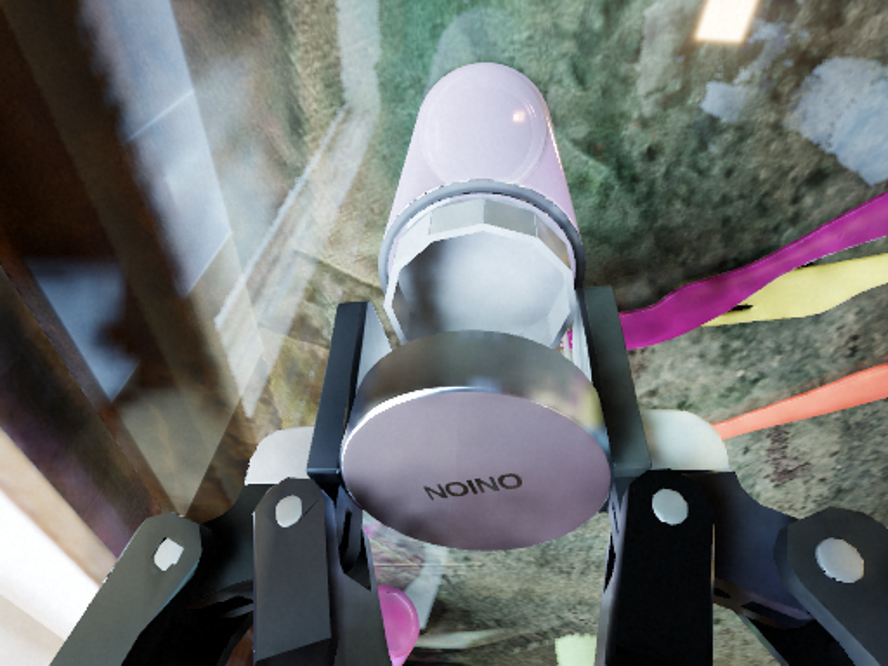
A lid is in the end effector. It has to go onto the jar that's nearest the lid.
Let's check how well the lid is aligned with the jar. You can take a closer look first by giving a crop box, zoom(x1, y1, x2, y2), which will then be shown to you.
zoom(270, 100, 740, 570)
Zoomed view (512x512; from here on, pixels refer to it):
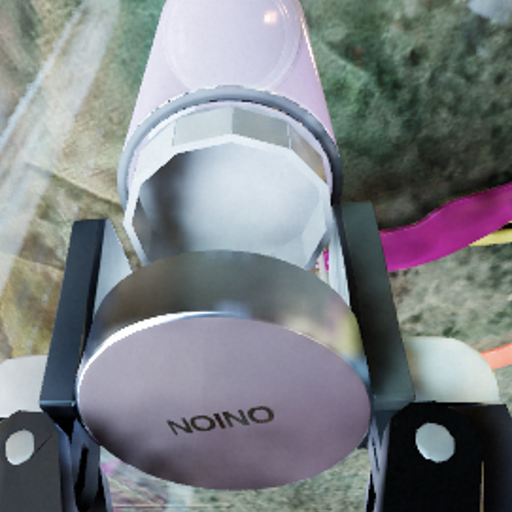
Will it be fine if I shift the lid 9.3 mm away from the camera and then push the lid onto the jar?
No. That move goes the wrong way. Swing the lid's rear end 2.8° away from the camera, pivoting on its leading end. Shift the lid 9.3 mm toward the camera. Then guide it straight on.
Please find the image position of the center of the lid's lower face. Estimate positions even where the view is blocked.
(223, 352)
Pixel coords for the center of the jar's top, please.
(227, 226)
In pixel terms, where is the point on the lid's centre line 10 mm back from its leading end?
(221, 403)
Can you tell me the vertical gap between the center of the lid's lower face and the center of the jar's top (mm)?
20.7 mm
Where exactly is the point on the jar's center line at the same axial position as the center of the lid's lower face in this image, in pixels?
(226, 314)
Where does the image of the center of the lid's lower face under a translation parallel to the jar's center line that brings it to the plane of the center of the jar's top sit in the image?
(225, 264)
